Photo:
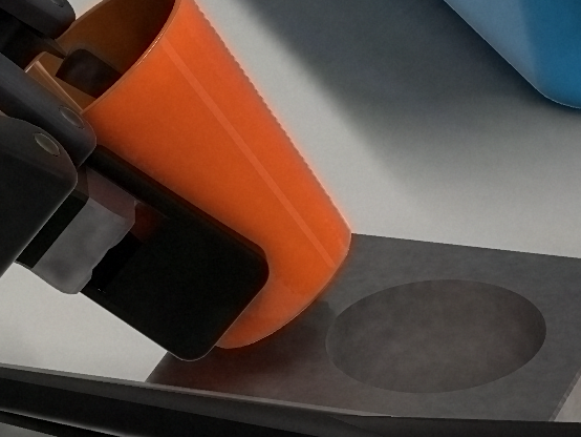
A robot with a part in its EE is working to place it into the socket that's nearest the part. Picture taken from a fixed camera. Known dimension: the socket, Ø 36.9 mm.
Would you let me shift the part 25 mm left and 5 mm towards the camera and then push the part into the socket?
No. That move goes the wrong way. Swing the part's top 33° right and 2° towards the camera, pivoting on its bottom. Shift the part 25 mm right and 5 mm towards the camera. Then slide it straight in.

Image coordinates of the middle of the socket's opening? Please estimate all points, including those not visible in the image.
(435, 334)

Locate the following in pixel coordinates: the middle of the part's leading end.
(281, 285)

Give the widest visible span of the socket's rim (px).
221 px

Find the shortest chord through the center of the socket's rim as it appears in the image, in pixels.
112 px

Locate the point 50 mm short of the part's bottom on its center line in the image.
(93, 73)

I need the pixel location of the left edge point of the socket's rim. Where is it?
(325, 345)

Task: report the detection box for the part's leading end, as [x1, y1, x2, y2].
[211, 219, 353, 351]

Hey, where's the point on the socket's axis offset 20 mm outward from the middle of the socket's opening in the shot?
(427, 230)

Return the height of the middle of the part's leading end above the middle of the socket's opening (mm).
9 mm

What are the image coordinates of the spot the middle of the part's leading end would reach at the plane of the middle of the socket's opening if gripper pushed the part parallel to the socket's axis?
(286, 332)
